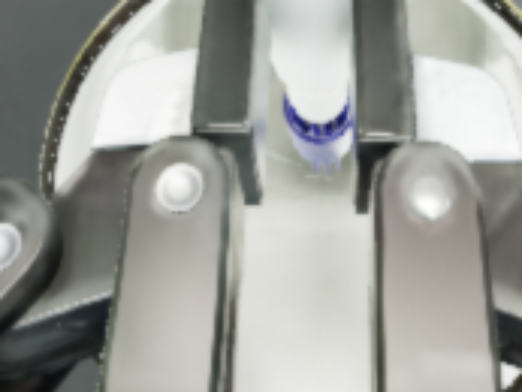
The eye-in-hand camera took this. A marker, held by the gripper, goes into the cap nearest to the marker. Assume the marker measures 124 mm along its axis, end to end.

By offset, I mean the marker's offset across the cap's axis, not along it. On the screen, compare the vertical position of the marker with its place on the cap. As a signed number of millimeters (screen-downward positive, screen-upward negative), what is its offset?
+1.9 mm
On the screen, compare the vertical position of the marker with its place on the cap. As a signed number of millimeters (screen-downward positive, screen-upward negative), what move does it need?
-1.9 mm
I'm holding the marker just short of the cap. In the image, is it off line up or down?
down
